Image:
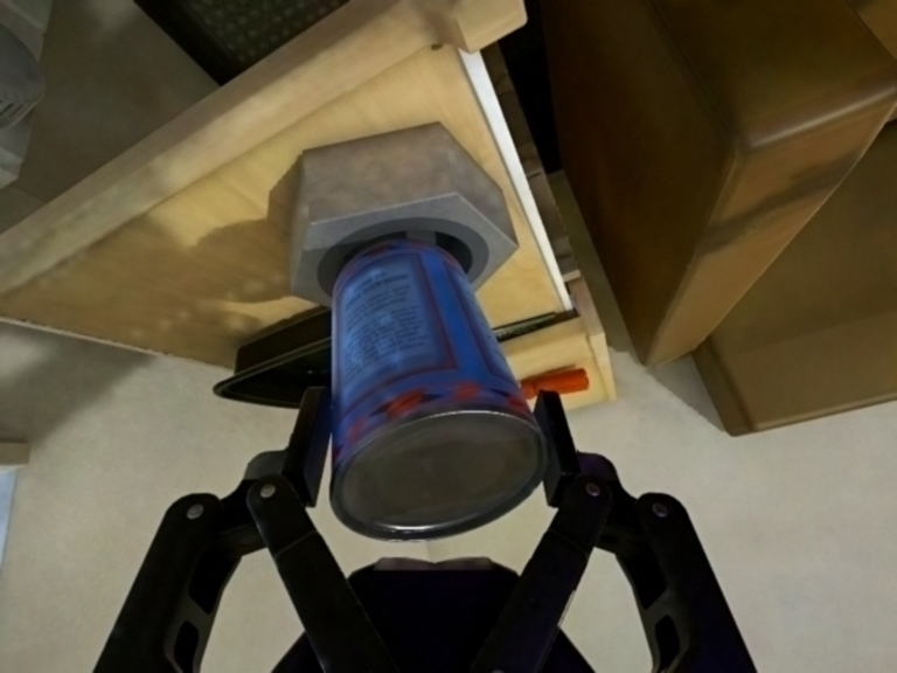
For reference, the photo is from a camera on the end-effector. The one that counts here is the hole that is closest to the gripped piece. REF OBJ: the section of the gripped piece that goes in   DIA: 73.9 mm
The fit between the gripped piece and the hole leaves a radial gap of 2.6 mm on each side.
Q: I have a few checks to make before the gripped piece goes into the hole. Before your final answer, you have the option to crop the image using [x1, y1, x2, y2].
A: [210, 130, 660, 580]
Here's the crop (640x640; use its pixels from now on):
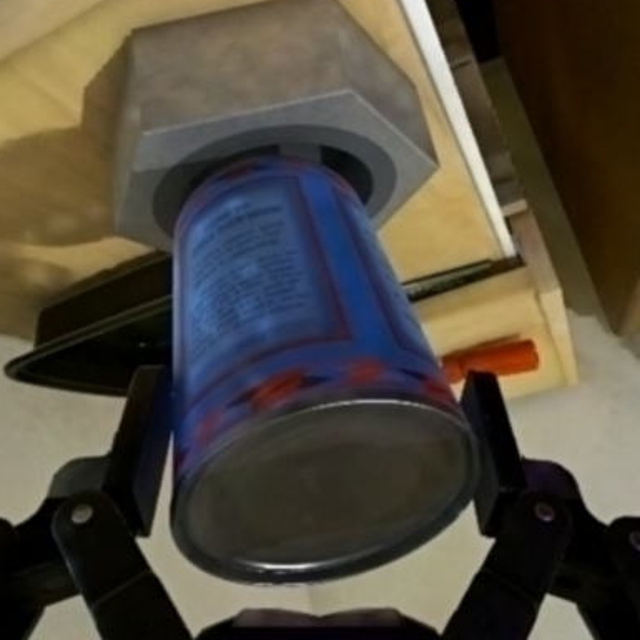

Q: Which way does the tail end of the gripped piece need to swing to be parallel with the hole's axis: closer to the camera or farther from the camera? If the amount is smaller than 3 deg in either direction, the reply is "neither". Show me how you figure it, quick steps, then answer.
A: If it were straight, the gripped piece would be seen about 63° from end-on
It's seen about 34° from end-on
Its tail end leans 63 - 34 = 29° closer to the camera, so its leading end points farther from the camera
Answer: Farther

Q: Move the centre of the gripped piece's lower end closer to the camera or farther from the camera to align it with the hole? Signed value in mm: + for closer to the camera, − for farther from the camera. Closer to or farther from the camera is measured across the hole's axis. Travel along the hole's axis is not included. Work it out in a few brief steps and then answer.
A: Leading end at [273, 243], hole at [278, 203]
Gap along the axis ≈ 21.5 mm
Pushed straight in, it lands at [265, 195]
Its miss has a component of 9.5 px closer to the camera
Scale that way ≈ 1.29 px/mm
Offset = 9.5 / 1.29 = 7.4 mm
Answer: -7.4

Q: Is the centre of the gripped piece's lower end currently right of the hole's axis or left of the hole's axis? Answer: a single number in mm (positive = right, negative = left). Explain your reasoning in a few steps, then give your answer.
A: Leading end at [273, 243], hole at [278, 203]
Gap along the axis ≈ 21.5 mm
Pushed straight in, it lands at [265, 195]
Its miss has a component of 11.5 px left
Scale that way ≈ 2.5 px/mm
Offset = 11.5 / 2.5 = 4.6 mm
Answer: -4.6

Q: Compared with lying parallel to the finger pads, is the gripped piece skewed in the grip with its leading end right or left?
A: Left

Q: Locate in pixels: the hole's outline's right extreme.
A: [373, 187]

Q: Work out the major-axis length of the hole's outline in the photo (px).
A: 196

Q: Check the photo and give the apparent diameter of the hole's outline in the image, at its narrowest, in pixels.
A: 101

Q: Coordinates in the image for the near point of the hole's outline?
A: [269, 145]

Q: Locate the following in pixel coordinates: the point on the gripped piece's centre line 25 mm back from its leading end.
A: [282, 283]

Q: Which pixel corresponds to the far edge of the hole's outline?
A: [285, 245]

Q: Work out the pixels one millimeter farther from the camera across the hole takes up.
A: 1.3

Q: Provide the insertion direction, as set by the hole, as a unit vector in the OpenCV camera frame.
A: [-0.19, -0.92, 0.35]

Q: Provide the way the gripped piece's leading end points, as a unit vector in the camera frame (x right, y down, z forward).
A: [-0.21, -0.62, 0.76]

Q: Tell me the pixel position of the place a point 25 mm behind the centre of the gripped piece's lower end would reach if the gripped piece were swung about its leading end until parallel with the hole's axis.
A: [284, 303]

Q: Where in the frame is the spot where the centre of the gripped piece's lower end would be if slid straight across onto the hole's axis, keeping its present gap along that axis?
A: [286, 249]

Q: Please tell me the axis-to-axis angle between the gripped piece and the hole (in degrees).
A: 29
